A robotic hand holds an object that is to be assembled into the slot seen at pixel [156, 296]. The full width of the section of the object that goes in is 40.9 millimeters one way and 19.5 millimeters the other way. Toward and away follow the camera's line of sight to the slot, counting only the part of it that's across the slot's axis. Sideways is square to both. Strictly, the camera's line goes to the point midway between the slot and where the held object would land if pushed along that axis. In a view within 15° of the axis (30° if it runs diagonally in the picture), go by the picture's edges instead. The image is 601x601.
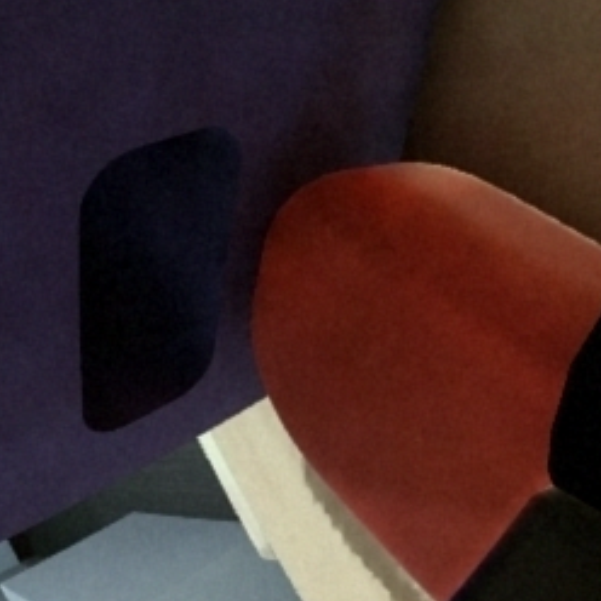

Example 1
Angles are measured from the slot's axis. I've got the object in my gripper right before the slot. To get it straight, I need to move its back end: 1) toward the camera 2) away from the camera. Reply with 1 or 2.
2

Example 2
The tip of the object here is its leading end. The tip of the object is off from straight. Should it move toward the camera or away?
toward
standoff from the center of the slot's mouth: 2.7 mm
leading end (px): [307, 256]
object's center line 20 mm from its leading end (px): [410, 347]

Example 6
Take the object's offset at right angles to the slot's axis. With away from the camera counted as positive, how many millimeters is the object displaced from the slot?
15.3 mm

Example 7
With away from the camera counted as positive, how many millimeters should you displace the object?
-15.3 mm

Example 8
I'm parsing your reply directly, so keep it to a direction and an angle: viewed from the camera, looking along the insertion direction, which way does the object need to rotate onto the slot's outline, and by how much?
counterclockwise 6°

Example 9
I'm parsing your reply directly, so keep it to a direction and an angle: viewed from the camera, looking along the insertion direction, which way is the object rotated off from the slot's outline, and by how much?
clockwise 6°
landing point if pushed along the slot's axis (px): [292, 245]

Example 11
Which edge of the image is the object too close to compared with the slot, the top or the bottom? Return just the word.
top

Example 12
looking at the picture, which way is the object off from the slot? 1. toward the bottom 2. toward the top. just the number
2
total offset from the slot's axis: 21.7 mm
